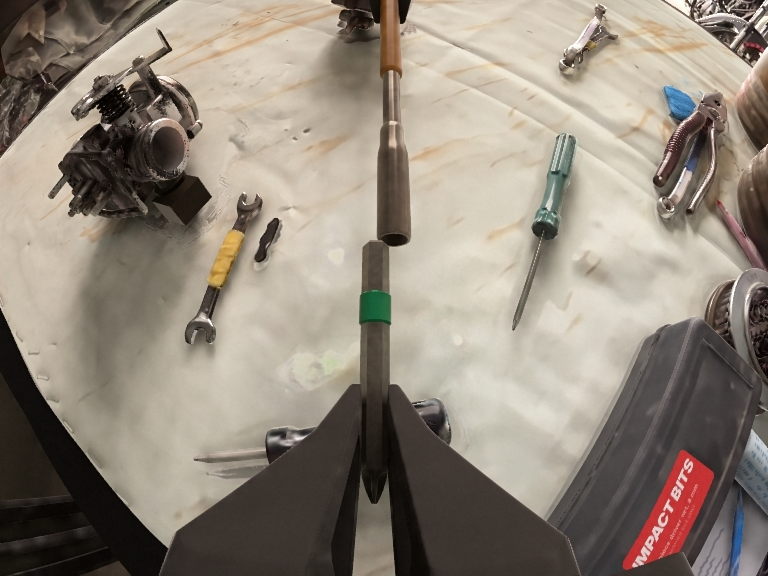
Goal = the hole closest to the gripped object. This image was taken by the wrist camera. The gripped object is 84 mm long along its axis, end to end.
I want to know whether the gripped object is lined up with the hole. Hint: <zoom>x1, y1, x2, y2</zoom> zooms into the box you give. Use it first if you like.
<zoom>320, 210, 440, 330</zoom>
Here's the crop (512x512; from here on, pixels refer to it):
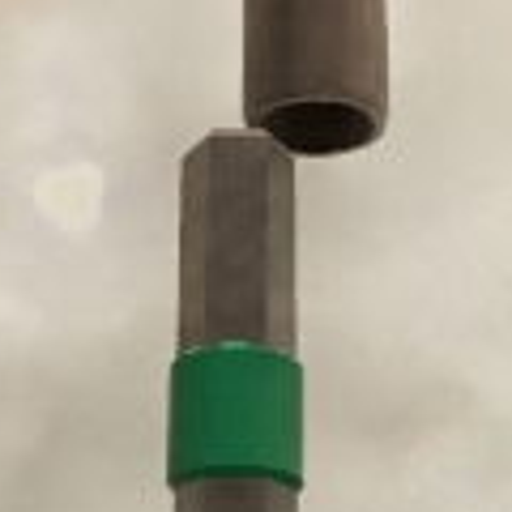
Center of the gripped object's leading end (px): [238, 149]
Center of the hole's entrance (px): [316, 127]
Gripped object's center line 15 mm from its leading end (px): [236, 322]
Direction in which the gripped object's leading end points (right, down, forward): [0.00, -0.93, 0.37]
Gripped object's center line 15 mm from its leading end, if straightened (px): [237, 325]
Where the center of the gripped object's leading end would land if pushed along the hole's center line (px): [238, 116]
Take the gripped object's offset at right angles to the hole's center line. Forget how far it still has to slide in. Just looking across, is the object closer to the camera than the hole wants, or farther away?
closer
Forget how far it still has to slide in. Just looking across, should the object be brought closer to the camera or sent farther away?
farther away
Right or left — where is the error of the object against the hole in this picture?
Left
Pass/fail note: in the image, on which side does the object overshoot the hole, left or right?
Left
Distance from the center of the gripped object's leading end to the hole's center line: 6.7 mm
